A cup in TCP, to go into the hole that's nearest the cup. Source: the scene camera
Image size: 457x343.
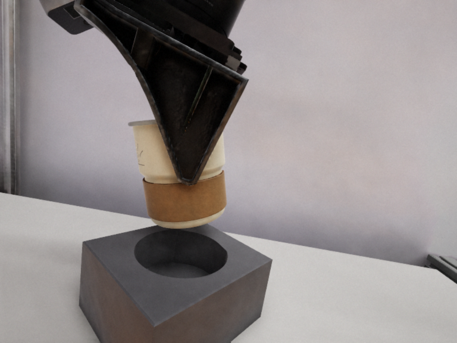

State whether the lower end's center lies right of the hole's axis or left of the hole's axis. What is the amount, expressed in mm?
Right, 1.1 mm

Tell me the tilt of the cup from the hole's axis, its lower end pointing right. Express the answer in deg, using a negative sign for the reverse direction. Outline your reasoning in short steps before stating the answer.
Lower end at (188, 214)
20 mm back along its center line: (186, 193)
If it were straight, that would be at (191, 193)
The difference has a component of 5.3 px left
At about 1.14 px/mm, that's 5.3 / 1.14 = 4.6 mm
Its top leans asin(4.6 / 20) = 13° that way, so its lower end points right
So: 13

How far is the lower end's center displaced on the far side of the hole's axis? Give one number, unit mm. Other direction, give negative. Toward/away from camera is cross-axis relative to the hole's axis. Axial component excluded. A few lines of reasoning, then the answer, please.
Lower end at (188, 214), hole at (182, 249)
Gap along the axis ≈ 17.2 mm
Pushed straight in, it lands at (186, 232)
Its miss has a component of 17.4 px away from the camera
Scale that way ≈ 0.56 px/mm
Offset = 17.4 / 0.56 = 31.1 mm
So: 31.1

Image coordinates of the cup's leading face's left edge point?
(153, 218)

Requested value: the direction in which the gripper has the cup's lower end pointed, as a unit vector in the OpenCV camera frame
[0.07, 0.98, 0.20]

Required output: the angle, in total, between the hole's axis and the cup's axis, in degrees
13°
